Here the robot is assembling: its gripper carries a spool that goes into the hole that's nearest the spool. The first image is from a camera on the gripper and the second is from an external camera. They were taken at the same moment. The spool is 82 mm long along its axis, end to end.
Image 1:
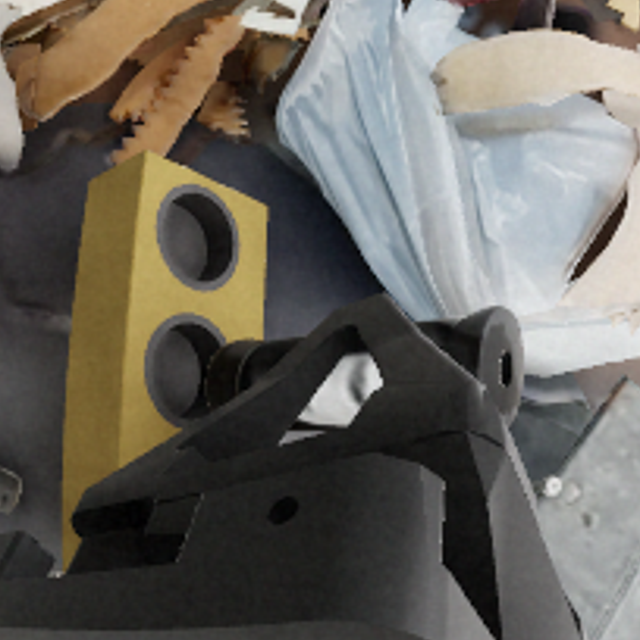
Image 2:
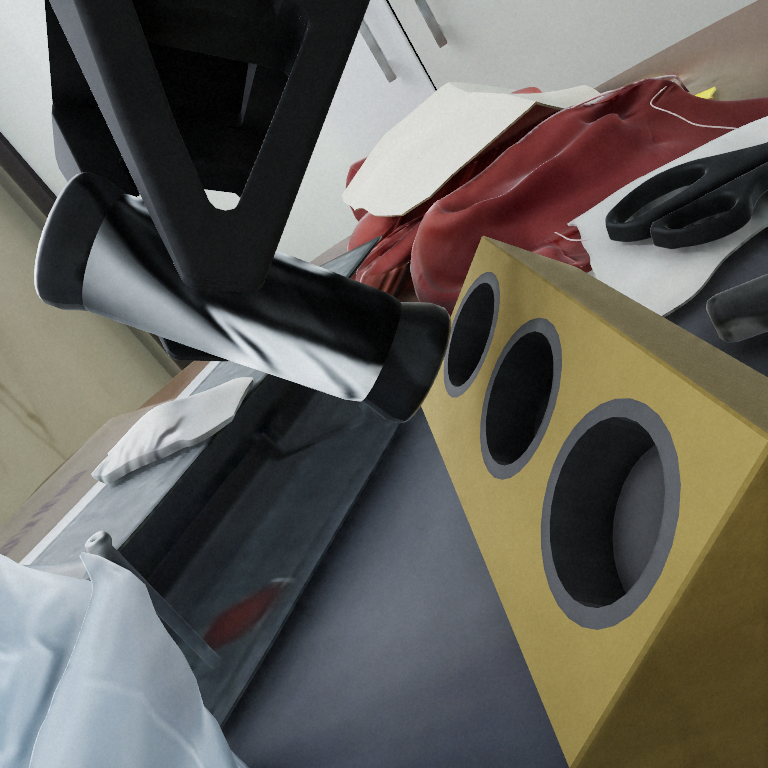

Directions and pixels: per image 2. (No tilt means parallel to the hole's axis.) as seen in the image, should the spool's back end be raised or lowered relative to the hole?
it should be lowered.
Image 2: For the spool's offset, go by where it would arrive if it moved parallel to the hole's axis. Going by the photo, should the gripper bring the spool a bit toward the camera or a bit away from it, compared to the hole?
A bit toward the camera, 6.3 mm.
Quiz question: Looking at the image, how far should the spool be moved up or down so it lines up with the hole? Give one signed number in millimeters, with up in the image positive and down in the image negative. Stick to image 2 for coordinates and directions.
-1.3 mm
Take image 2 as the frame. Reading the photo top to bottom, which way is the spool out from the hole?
Toward the top
